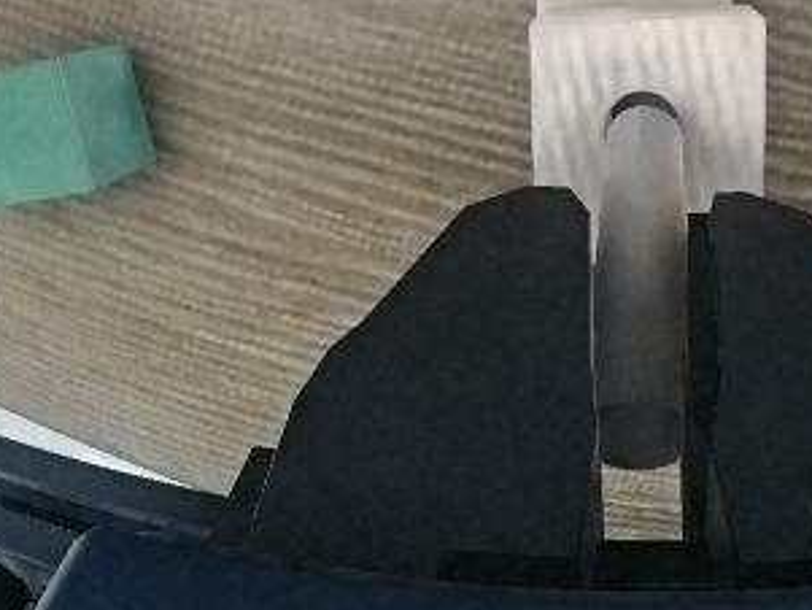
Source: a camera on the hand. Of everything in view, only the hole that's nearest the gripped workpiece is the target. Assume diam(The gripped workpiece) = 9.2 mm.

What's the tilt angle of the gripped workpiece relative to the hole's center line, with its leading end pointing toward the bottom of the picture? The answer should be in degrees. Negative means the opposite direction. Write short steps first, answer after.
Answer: Leading end at (644, 136)
30 mm back along its center line: (640, 298)
If it were straight, that would be at (638, 211)
The difference has a component of 92.2 px toward the bottom of the picture
At about 9.86 px/mm, that's 92.2 / 9.86 = 9.4 mm
Its back end leans asin(9.4 / 30) = 18° that way, so its leading end points toward the top of the picture
Answer: -18

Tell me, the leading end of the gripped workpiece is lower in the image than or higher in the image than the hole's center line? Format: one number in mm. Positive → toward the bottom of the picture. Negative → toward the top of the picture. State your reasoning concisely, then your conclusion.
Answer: Leading end at (644, 136), hole at (642, 128)
Gap along the axis ≈ 5.4 mm
Pushed straight in, it lands at (645, 127)
Its miss has a component of 1.5 px toward the top of the picture
Scale that way ≈ 7.51 px/mm
Offset = 1.5 / 7.51 = 0.2 mm
Answer: -0.2
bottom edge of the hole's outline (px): (643, 164)
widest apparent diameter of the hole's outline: 75 px
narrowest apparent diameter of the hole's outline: 72 px
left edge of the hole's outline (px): (605, 128)
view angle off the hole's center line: 13°
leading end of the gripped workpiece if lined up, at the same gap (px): (641, 138)
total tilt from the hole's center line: 18°
